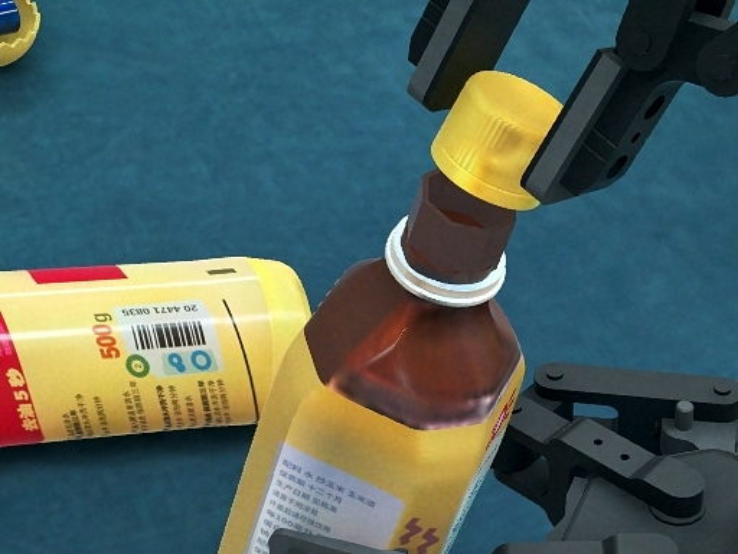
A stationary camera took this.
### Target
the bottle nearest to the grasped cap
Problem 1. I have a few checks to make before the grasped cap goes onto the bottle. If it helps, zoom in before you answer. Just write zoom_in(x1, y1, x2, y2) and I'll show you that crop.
zoom_in(360, 80, 580, 300)
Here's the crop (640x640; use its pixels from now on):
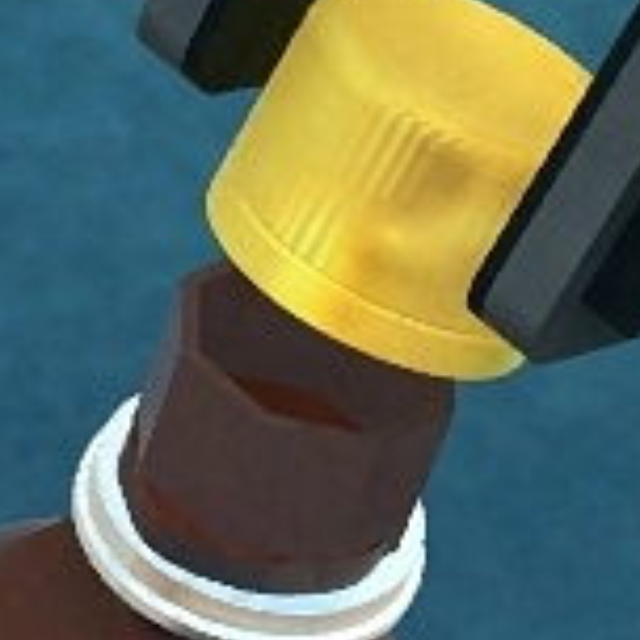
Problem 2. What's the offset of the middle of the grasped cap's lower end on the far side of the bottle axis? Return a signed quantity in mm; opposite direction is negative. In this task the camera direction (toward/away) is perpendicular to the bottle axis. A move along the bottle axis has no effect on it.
2
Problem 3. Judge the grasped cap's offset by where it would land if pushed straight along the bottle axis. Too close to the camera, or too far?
Too far.
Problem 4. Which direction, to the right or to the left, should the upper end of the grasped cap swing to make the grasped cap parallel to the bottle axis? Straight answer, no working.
left
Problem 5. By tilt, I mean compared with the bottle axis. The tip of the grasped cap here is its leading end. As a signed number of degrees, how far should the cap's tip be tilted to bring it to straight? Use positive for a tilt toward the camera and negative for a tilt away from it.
-14°
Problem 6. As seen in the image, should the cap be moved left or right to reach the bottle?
Left
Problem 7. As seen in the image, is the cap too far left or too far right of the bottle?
Too far right
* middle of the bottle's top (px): (320, 342)
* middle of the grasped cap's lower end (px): (362, 267)
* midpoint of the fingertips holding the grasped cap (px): (428, 119)
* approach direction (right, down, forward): [-0.24, 0.70, 0.67]
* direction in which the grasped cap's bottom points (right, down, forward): [-0.42, 0.77, 0.48]
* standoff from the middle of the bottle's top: 7 mm
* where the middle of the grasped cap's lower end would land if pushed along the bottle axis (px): (337, 329)
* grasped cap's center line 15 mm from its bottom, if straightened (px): (418, 125)
